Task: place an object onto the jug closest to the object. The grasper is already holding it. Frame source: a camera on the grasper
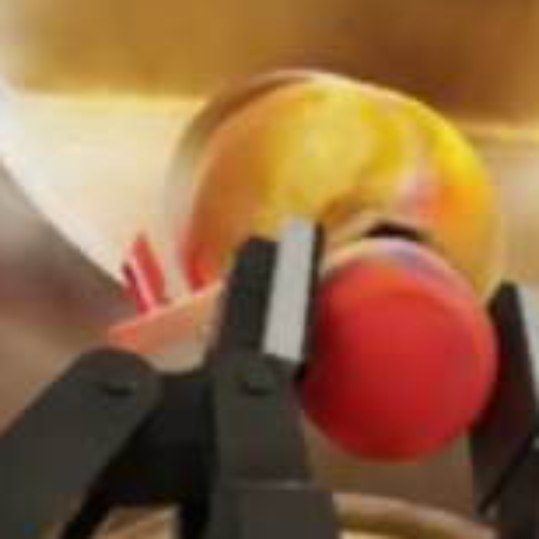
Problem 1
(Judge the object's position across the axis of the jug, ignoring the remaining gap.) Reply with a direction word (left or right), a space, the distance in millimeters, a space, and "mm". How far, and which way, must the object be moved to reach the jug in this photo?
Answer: right 9.8 mm
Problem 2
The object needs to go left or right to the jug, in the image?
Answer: Right
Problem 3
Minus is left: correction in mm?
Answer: 9.8 mm
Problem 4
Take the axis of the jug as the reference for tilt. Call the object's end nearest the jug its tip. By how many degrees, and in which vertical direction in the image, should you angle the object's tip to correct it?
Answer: 7° down
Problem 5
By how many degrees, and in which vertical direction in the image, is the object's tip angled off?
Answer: 7° up
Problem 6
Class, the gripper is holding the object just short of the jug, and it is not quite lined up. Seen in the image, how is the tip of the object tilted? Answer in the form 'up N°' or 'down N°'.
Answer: up 7°
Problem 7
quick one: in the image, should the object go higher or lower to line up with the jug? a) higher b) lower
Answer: a
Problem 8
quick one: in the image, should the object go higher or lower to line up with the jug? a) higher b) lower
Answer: a
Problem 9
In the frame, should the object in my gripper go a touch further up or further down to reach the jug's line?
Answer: up
